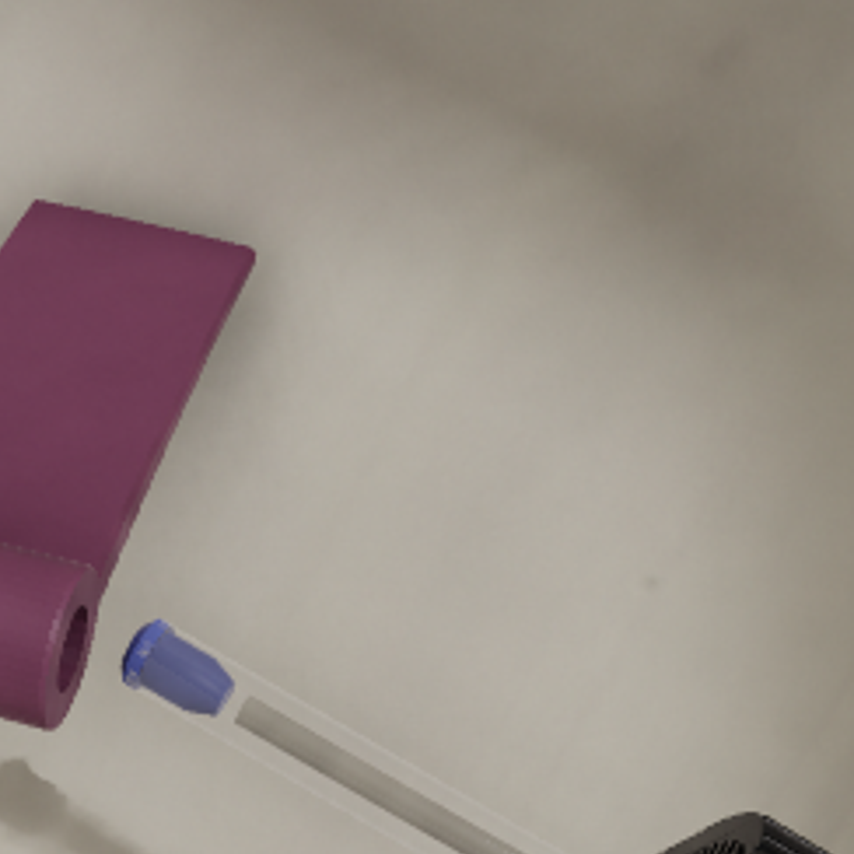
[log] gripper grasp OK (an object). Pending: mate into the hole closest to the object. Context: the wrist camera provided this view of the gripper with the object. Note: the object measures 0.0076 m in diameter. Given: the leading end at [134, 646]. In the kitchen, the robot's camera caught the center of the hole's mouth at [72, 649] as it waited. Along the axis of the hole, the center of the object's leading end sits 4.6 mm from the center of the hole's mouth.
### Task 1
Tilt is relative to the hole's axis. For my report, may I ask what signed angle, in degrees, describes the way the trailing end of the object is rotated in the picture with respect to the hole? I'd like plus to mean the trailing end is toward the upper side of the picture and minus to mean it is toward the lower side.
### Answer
-15°

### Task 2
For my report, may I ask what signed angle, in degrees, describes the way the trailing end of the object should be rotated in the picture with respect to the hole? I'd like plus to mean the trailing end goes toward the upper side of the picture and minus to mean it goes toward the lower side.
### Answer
+15°

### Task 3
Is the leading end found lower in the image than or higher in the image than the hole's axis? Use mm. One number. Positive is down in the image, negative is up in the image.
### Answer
-1.8

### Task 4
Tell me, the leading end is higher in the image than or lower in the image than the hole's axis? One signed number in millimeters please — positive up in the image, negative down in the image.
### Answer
+1.8

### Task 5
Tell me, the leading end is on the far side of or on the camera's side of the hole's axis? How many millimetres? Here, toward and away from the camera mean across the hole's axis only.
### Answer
Far side, 7.2 mm

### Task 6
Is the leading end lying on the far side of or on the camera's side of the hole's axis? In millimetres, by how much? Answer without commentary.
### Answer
Far side, 7.2 mm

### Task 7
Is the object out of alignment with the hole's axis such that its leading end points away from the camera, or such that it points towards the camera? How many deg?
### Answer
Away, 2 degrees

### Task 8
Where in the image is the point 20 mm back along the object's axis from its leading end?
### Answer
[301, 743]
